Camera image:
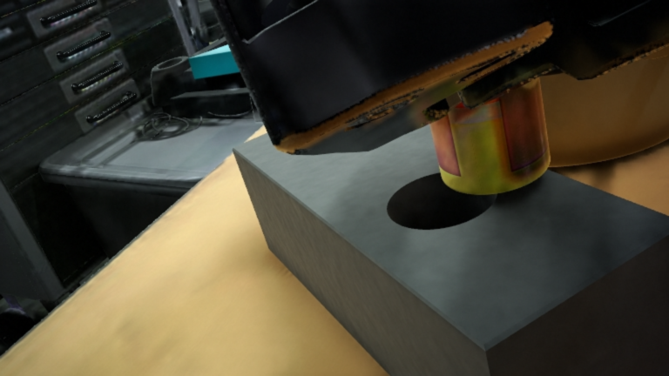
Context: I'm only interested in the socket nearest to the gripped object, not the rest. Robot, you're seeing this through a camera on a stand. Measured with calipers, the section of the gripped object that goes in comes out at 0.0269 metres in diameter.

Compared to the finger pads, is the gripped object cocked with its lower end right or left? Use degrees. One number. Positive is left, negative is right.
0
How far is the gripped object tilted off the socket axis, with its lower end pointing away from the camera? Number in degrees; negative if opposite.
-1
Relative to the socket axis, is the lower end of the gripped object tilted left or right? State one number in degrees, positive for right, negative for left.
1
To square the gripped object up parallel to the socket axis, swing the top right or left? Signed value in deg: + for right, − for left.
1
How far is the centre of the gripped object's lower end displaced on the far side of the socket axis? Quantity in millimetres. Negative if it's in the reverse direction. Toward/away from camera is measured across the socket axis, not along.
5.6
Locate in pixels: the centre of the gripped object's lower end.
(495, 168)
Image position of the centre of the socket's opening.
(441, 198)
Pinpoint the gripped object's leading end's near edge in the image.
(502, 194)
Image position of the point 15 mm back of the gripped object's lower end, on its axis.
(485, 114)
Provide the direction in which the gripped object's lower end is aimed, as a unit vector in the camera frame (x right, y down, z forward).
[0.27, 0.86, 0.44]
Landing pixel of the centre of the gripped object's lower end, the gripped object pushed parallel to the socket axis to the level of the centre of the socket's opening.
(496, 177)
